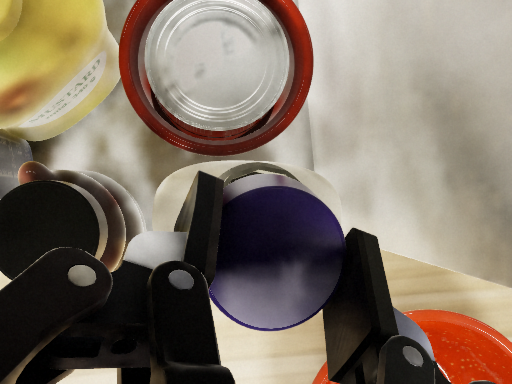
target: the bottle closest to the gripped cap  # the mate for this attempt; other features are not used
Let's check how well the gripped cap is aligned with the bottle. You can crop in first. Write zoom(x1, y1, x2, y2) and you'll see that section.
zoom(150, 84, 450, 384)
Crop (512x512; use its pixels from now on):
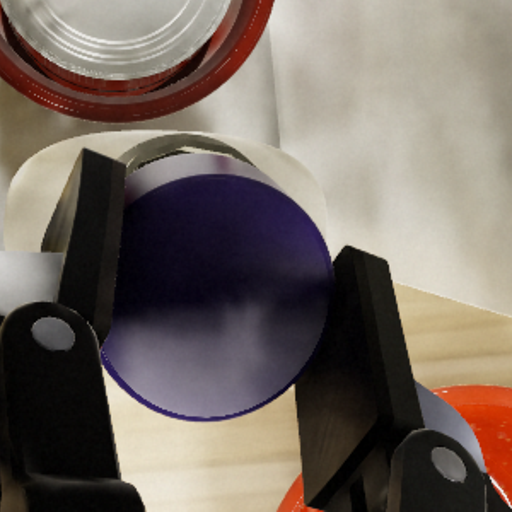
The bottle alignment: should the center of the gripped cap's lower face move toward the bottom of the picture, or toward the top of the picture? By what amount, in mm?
Up, 5.3 mm
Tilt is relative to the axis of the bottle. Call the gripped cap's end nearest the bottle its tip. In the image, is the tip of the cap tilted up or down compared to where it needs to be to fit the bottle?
up
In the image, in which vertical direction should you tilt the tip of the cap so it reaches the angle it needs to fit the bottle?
Down
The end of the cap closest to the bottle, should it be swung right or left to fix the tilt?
It should be swung right.
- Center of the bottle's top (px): (192, 237)
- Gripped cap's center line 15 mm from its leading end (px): (210, 297)
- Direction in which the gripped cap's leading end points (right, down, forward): [-0.15, -0.20, 0.97]
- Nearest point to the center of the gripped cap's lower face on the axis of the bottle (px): (199, 239)
